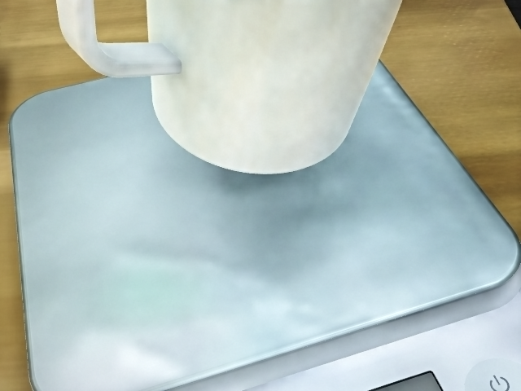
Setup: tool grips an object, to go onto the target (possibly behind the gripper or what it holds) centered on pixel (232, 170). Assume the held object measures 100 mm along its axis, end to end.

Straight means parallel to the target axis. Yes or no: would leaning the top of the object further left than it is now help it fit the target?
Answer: yes
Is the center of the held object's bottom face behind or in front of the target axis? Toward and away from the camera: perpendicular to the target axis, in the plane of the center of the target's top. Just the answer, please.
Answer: Behind
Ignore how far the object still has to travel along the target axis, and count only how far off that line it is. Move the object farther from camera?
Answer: No
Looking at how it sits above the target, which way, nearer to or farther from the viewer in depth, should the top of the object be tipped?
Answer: Away from the viewer
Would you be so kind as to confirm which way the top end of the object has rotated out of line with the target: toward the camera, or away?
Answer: Toward
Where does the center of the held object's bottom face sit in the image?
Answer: (252, 105)
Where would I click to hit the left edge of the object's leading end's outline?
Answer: (152, 100)
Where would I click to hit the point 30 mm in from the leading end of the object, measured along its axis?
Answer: (265, 26)
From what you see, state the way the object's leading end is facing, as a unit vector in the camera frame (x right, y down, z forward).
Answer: [-0.14, 0.66, 0.74]
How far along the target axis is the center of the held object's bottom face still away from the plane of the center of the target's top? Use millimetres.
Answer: 26 mm
